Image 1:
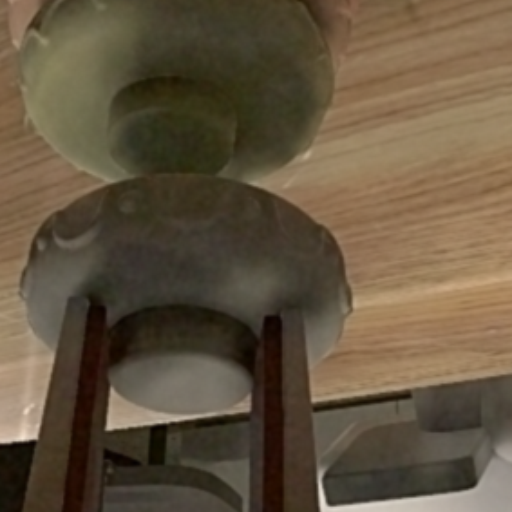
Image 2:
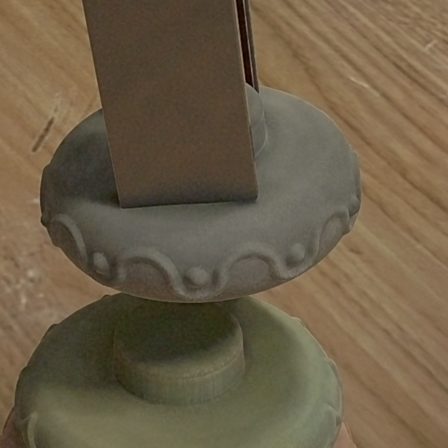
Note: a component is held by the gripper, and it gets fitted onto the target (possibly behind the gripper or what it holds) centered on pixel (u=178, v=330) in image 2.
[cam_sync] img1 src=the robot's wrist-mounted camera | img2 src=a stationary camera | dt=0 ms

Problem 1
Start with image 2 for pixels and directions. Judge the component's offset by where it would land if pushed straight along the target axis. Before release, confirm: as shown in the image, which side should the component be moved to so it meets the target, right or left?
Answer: Left
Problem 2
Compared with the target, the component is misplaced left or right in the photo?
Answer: Right
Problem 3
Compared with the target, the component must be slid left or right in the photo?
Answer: Left
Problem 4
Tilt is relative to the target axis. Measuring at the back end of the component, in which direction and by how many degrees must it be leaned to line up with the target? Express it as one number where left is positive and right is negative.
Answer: -4°
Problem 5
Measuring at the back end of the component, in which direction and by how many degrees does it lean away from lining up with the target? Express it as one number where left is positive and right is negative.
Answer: +4°
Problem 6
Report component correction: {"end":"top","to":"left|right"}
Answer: {"end":"top","to":"right"}
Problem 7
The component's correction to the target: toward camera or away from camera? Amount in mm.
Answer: Toward camera, 5 mm.
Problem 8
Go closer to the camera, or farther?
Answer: Closer.
